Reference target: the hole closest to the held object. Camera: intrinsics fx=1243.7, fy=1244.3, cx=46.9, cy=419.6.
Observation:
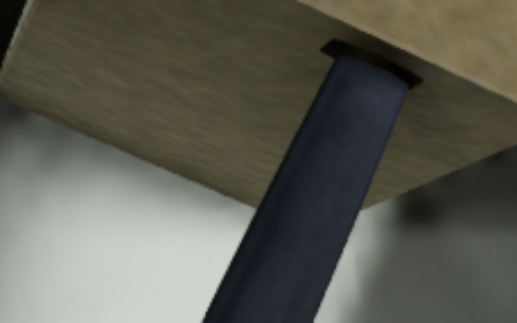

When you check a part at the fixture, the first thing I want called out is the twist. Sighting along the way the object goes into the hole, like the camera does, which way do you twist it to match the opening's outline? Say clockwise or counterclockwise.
clockwise
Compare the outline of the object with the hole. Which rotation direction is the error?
Counterclockwise
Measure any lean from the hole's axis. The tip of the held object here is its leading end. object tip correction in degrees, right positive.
-4
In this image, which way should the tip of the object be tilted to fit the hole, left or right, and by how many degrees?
Left, 4 degrees
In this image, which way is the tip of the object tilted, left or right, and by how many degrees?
Right, 4 degrees
